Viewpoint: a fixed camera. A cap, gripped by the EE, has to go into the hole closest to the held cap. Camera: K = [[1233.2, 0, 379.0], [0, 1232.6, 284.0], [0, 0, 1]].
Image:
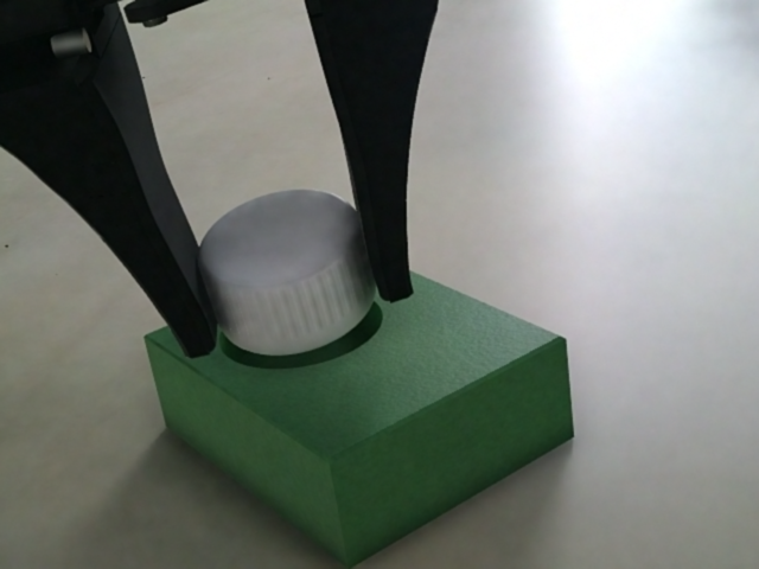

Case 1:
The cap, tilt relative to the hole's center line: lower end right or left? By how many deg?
Right, 5°

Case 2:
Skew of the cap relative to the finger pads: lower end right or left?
Left

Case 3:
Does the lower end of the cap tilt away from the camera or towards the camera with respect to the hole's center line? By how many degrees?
Away, 13°

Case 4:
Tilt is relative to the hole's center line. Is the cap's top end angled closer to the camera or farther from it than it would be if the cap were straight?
It's angled closer to the camera.

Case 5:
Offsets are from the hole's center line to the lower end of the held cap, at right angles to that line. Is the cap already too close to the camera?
Yes

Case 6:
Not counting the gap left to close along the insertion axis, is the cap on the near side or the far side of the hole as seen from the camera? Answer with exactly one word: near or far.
near

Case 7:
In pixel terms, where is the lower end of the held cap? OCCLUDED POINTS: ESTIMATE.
(297, 300)

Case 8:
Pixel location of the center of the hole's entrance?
(300, 326)

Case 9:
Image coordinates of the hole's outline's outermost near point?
(308, 365)

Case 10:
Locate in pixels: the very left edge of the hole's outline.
(218, 342)

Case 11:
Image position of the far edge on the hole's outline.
(294, 291)

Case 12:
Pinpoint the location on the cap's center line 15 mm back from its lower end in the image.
(281, 247)

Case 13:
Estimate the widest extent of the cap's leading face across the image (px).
163 px

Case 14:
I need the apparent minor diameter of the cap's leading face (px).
100 px

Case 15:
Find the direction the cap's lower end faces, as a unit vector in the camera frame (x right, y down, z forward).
[0.19, 0.76, 0.62]

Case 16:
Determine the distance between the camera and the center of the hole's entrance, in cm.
28.2 cm

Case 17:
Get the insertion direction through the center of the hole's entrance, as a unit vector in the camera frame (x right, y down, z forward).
[0.14, 0.89, 0.43]

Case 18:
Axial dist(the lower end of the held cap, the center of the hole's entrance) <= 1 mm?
No

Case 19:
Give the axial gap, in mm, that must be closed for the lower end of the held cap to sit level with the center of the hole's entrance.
10 mm
